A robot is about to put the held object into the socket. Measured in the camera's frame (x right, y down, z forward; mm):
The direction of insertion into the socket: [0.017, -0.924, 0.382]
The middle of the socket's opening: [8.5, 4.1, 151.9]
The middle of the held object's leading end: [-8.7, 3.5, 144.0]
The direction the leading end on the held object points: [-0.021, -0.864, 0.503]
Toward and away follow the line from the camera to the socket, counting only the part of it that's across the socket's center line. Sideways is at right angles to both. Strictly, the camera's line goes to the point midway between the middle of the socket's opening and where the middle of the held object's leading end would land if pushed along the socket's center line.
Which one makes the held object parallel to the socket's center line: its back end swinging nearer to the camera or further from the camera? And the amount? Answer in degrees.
further, 8°

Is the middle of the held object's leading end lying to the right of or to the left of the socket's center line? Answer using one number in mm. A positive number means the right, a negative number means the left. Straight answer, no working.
-17.3

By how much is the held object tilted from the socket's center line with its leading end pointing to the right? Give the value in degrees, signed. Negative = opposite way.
-2

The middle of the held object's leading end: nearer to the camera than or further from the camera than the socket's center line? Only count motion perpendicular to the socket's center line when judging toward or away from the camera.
nearer
